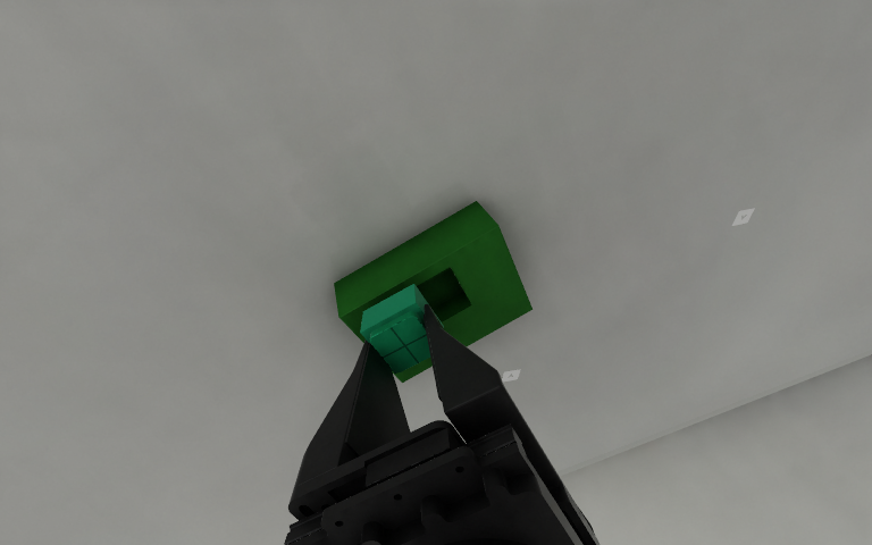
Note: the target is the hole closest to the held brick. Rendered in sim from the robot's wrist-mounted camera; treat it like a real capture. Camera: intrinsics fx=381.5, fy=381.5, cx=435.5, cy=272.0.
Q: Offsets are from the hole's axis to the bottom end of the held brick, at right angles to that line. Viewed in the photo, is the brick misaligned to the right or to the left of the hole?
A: Left

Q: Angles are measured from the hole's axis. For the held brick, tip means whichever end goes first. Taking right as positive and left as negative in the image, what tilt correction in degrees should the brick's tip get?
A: -9°

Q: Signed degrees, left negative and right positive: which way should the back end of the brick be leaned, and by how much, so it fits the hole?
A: +9°

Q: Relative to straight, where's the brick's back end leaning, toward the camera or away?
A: It's leaning toward the camera.

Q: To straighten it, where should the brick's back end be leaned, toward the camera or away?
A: It should be leaned away from the camera.

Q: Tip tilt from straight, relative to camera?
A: 12° away from the camera.

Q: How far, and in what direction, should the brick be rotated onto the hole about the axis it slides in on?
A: 3 degrees clockwise

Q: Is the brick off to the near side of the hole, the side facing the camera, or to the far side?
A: near

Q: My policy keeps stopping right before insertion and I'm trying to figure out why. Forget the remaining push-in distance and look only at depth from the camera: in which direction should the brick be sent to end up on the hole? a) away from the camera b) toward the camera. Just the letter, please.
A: a

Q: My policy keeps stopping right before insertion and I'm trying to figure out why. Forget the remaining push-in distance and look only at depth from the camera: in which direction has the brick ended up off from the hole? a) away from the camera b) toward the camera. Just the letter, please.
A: b
